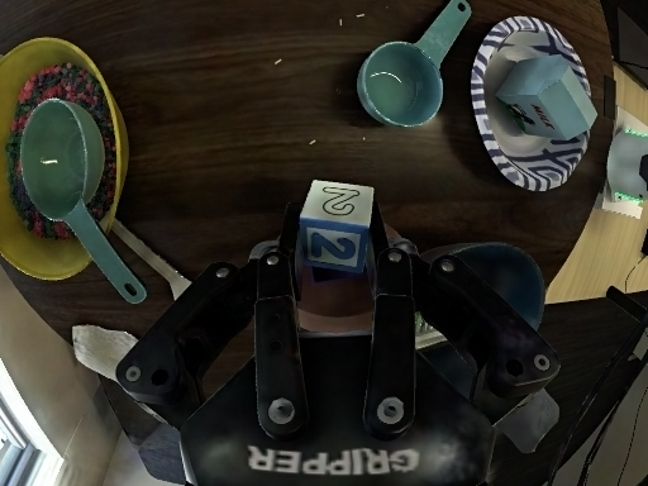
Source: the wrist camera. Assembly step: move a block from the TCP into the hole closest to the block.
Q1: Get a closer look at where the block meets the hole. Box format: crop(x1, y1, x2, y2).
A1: crop(290, 190, 440, 340)
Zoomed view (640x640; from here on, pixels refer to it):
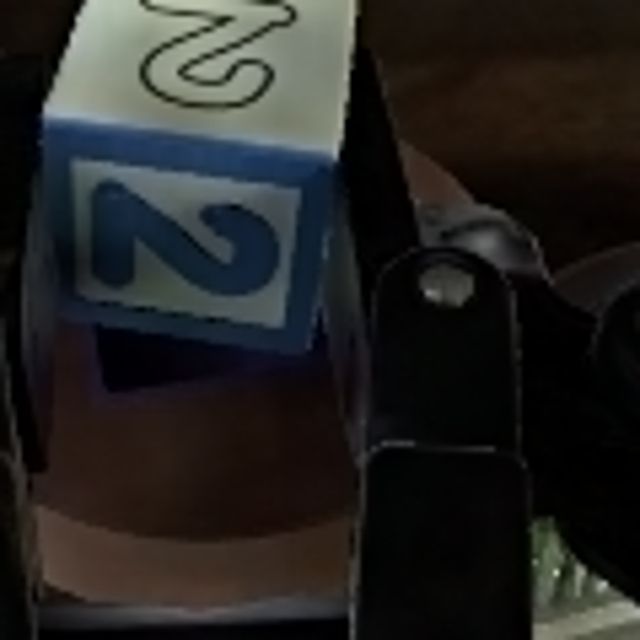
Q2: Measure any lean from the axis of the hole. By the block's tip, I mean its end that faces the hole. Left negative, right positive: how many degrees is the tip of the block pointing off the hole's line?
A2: -4.1°
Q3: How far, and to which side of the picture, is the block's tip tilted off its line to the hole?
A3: 4.1° to the left
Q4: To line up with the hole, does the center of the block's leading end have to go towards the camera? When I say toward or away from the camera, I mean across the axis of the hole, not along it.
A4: no
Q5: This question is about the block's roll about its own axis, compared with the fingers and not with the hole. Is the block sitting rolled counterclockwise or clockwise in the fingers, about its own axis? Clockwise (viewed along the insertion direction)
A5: clockwise
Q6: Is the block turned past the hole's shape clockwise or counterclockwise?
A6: clockwise
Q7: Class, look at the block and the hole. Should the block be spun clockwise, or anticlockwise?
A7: anticlockwise
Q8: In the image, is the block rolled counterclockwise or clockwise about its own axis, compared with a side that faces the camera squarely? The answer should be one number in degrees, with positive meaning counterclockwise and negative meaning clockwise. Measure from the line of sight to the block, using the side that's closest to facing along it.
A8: -6.3
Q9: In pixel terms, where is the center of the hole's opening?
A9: (209, 280)
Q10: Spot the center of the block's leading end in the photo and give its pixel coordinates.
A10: (198, 245)
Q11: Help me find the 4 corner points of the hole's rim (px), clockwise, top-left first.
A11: (74, 214), (298, 181), (360, 354), (105, 395)
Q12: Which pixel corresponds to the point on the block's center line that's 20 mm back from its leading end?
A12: (205, 119)
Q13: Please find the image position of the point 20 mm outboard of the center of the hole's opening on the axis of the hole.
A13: (205, 164)
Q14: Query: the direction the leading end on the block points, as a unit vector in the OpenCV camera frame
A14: [-0.01, 0.71, 0.70]
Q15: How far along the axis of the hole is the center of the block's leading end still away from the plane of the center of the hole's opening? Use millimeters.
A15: 12.0 mm
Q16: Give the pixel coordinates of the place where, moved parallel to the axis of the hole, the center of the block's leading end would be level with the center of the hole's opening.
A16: (201, 312)
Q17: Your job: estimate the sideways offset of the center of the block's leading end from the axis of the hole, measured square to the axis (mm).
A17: 5.7
